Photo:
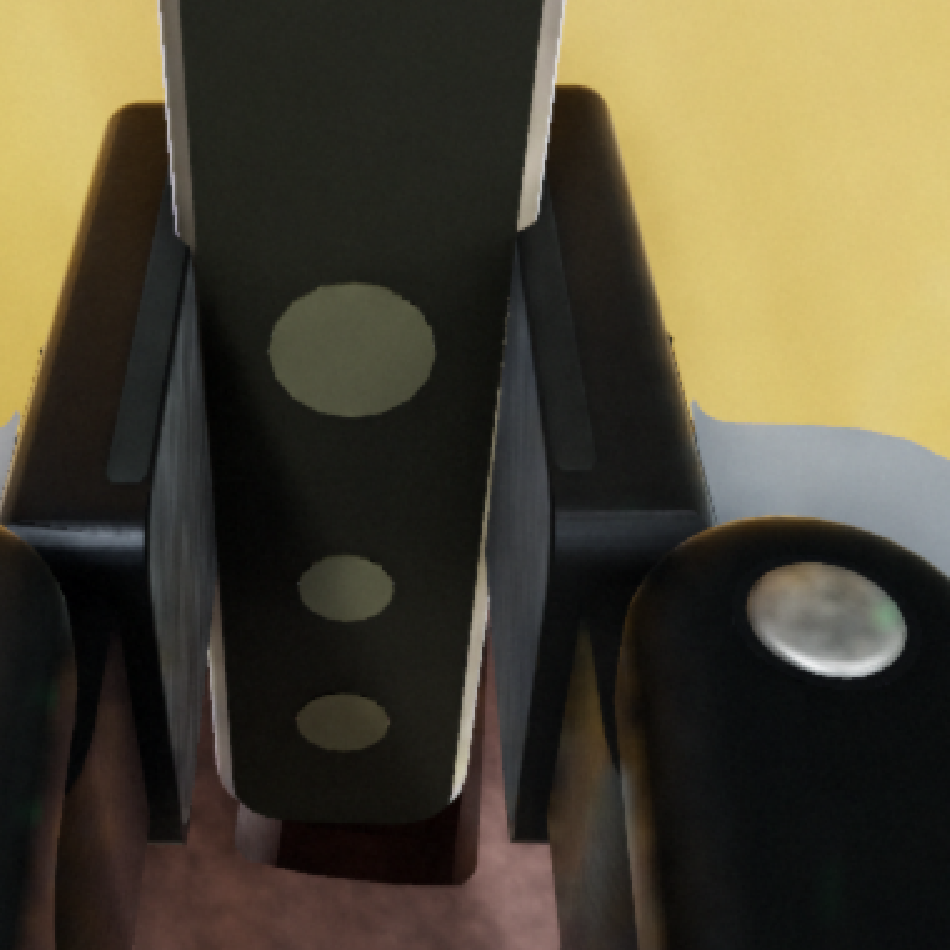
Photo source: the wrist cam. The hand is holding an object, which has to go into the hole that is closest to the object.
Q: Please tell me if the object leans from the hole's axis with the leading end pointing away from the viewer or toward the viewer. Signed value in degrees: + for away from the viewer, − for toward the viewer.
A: -3
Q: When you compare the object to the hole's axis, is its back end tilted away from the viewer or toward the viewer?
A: away
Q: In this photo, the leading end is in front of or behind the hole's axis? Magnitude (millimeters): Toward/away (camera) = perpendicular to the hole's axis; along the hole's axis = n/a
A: behind, 0.3 mm
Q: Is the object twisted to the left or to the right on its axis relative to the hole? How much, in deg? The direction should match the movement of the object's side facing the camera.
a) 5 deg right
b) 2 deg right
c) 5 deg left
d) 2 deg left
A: a
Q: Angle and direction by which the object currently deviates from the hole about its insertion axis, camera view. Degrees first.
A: 5° counterclockwise
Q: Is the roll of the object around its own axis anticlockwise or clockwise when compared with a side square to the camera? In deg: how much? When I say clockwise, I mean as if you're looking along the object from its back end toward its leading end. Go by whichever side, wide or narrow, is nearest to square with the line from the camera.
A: 0 deg
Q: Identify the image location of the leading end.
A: [342, 695]
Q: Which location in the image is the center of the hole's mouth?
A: [368, 732]
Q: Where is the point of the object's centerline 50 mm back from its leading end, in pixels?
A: [356, 105]
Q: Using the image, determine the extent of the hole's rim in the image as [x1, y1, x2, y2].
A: [229, 597, 489, 893]
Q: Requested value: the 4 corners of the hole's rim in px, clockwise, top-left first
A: [277, 597], [489, 618], [476, 893], [229, 864]
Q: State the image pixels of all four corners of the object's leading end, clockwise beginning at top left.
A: [258, 579], [432, 583], [442, 834], [238, 827]
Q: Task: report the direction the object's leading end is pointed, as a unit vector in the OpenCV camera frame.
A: [0.02, 0.72, 0.69]
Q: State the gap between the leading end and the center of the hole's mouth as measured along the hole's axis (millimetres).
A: 4.4 mm
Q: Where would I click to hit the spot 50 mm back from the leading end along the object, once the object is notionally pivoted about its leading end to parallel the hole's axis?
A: [361, 132]
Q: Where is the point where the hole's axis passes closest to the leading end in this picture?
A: [370, 700]
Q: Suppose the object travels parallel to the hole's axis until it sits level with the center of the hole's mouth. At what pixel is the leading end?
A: [341, 728]
